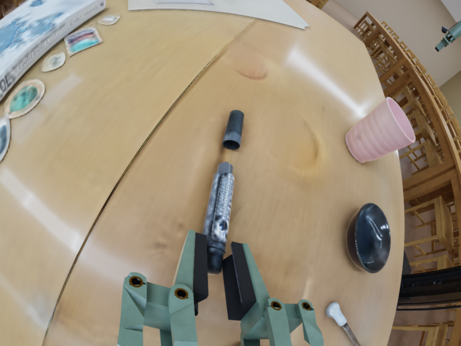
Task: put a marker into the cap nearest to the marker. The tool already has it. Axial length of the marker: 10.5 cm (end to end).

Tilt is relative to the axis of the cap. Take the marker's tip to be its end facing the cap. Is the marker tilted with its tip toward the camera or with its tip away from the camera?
It's tilted 15° with its tip away from the camera.

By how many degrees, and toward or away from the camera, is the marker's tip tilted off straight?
15 degrees, away from the camera.

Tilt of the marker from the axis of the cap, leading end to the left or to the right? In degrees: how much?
left, 1°

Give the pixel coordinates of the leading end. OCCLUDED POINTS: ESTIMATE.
(226, 162)

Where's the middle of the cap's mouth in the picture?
(231, 144)

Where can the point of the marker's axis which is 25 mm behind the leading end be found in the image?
(223, 182)

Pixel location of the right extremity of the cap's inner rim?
(239, 146)

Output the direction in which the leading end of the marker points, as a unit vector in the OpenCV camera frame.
[0.10, -0.75, 0.65]

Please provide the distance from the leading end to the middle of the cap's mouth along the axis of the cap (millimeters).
21.9 mm

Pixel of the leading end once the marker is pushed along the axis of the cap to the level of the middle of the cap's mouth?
(229, 143)

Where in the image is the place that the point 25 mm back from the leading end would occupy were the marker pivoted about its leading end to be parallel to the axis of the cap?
(221, 185)
